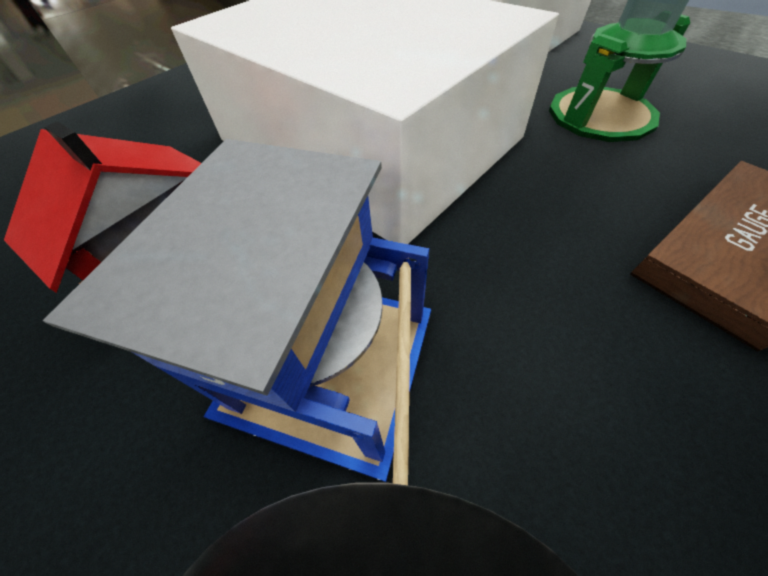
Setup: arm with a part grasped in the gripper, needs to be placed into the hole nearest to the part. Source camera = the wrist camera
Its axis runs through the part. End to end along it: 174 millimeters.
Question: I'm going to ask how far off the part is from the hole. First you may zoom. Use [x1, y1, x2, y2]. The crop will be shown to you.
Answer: [350, 240, 450, 340]
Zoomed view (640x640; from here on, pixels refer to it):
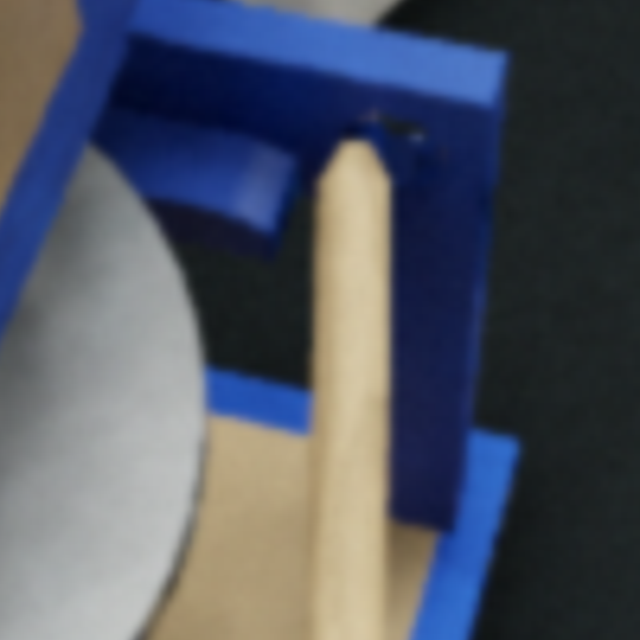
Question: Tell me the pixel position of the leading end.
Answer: [355, 146]
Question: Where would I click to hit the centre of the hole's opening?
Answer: [394, 152]
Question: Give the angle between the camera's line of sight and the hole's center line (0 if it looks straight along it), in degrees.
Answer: 53
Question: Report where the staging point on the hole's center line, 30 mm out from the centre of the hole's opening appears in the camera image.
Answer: [323, 367]
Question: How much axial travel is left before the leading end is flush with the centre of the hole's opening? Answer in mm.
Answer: 2.3 mm
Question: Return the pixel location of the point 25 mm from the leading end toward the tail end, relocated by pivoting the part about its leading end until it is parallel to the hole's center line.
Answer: [294, 325]
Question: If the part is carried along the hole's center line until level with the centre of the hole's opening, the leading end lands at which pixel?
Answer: [361, 130]
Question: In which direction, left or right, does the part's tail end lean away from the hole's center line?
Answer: right
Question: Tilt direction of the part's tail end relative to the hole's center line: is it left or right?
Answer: right
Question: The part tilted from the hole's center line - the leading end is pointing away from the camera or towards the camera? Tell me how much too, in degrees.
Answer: 4° towards
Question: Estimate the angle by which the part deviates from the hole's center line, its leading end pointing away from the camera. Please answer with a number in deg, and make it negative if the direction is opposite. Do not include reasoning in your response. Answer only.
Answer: -4
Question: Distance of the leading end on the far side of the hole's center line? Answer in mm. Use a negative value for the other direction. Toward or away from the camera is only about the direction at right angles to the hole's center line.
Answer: -1.8
